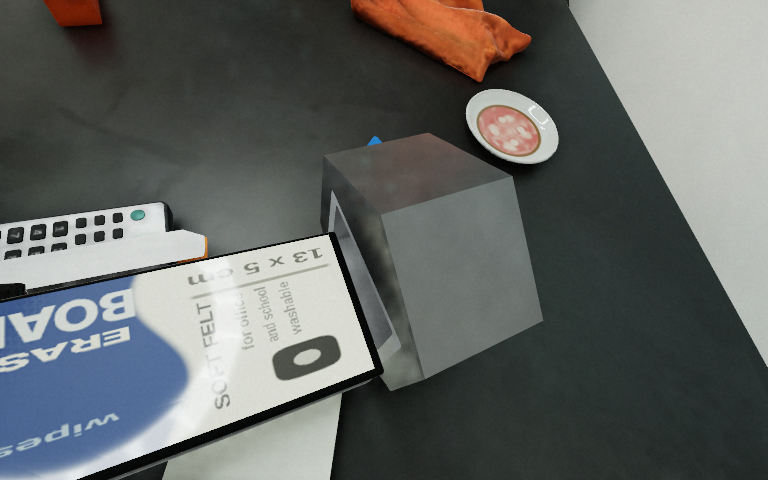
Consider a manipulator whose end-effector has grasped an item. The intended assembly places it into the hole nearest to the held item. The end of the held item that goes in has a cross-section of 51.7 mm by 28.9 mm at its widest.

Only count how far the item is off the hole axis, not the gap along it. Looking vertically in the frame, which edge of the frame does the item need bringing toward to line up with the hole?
The top edge

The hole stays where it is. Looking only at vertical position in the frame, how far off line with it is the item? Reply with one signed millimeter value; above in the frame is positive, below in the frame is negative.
-9.7 mm

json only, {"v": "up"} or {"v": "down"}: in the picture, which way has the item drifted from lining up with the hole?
{"v": "down"}

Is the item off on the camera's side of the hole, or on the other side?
the camera's side

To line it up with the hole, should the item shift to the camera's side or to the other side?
the other side

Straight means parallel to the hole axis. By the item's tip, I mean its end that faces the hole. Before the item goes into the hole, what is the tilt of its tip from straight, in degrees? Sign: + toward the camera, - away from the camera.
-3°

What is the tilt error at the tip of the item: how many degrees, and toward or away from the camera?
3° away from the camera

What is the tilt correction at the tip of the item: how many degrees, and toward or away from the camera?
3° toward the camera

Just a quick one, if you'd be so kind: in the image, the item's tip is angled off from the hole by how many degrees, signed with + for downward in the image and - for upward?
+4°
